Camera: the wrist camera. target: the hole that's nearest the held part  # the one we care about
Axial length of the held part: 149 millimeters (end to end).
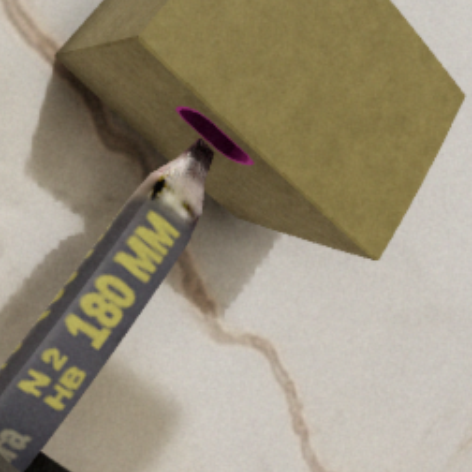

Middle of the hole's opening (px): (214, 136)
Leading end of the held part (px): (206, 146)
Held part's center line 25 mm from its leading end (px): (137, 248)
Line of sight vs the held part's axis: 60.9°
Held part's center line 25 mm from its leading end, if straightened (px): (126, 248)
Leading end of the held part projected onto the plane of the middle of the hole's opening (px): (210, 140)

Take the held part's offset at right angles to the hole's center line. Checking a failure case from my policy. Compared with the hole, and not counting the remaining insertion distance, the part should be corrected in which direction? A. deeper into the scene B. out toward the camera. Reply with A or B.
B

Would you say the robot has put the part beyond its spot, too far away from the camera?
Yes

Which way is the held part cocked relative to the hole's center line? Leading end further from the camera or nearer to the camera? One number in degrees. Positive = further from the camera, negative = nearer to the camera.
15.7

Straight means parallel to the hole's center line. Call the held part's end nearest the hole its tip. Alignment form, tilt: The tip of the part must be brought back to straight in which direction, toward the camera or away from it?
The tip must be brought back 15.7° toward the camera.

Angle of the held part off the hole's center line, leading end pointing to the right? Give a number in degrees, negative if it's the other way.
-3.3

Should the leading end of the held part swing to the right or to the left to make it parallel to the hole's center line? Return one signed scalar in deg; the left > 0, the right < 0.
-3.3
